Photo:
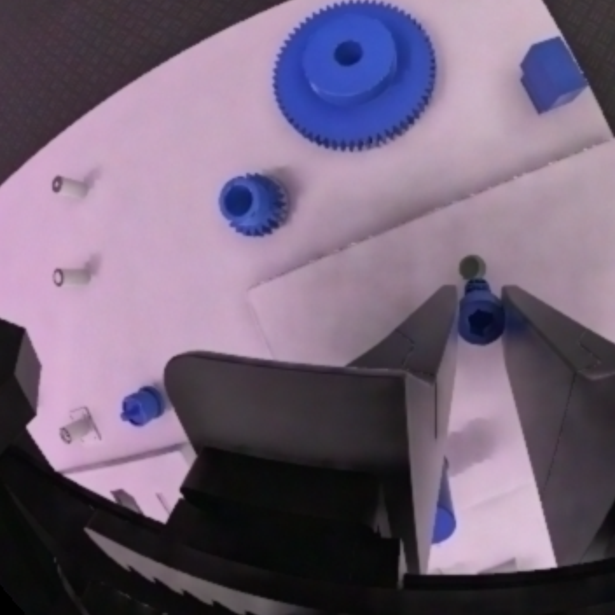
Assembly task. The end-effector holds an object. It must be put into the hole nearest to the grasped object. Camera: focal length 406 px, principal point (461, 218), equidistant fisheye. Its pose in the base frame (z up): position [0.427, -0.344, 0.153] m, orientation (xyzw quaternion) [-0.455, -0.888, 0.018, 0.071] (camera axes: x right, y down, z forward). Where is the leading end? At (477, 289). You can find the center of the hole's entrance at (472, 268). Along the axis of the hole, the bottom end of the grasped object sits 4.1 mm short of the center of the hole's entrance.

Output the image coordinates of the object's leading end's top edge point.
(477, 277)

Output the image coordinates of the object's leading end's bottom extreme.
(477, 302)

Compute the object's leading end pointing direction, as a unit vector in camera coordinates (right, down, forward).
[0.01, -0.15, 0.99]

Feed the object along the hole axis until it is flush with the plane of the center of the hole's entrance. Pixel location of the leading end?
(475, 288)

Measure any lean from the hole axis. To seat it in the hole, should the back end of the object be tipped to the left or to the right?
right

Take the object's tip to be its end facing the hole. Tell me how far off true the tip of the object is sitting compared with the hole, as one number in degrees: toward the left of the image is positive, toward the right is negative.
-7°

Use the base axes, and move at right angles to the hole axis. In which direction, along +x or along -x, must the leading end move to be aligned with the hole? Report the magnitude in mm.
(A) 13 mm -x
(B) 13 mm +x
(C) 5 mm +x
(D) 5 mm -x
D

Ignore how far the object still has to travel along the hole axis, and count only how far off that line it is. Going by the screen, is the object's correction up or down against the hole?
The correction is up on the screen.

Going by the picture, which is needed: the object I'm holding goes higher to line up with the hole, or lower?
higher

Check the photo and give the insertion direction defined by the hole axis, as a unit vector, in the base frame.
[0.00, 0.00, -1.00]

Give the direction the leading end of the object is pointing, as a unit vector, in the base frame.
[-0.27, -0.04, -0.96]

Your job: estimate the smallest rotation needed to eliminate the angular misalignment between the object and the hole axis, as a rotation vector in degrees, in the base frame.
[2, -15, 0]

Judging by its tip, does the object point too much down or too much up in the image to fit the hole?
up

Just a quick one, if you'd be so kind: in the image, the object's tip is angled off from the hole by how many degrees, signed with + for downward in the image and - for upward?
-14°

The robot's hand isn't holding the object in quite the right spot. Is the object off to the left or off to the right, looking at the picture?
It's off to the right.
